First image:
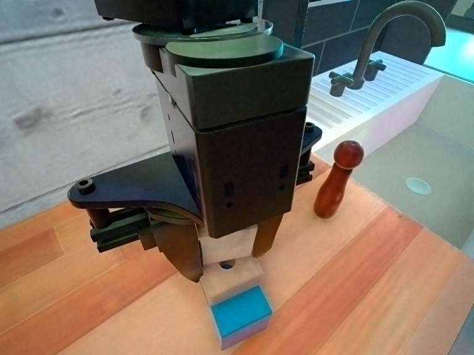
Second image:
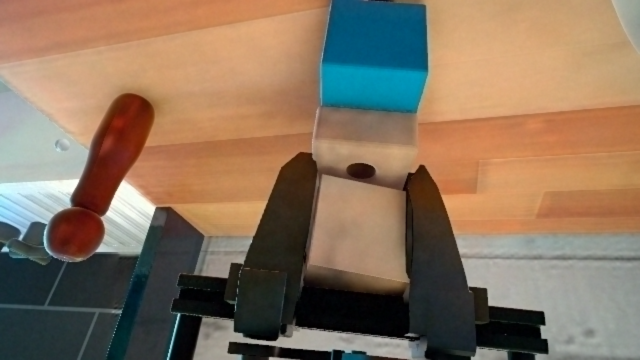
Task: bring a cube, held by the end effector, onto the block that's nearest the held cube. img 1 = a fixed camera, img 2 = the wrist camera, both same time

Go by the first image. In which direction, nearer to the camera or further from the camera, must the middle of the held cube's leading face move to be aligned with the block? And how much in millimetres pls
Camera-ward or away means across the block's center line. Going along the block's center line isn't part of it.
nearer, 10.8 mm

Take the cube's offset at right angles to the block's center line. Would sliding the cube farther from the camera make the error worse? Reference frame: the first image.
Yes

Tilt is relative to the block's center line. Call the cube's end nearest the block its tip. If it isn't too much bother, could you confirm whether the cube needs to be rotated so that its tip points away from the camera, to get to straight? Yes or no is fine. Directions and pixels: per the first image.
No

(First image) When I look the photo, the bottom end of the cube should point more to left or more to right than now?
right

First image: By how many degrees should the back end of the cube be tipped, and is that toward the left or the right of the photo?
1.6°, toward the left.

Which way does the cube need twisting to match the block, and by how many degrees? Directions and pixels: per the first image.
Counterclockwise, 10.8°
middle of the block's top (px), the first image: (226, 259)
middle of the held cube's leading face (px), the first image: (217, 236)
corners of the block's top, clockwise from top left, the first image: (190, 247), (240, 228), (264, 273), (209, 297)
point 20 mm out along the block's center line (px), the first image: (226, 239)
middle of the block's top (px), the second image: (361, 173)
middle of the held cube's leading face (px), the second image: (358, 208)
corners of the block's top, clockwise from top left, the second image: (310, 140), (420, 149), (402, 201), (313, 192)
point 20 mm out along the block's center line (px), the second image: (356, 232)
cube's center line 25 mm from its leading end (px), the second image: (352, 281)
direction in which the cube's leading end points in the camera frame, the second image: [0.12, -0.80, 0.58]
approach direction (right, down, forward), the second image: [0.12, -0.84, 0.52]
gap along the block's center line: 5.8 mm
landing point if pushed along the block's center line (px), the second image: (359, 192)
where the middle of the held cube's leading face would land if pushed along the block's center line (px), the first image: (217, 241)

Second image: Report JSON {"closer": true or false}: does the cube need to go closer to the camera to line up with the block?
{"closer": true}

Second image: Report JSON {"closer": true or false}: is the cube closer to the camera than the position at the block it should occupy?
{"closer": false}
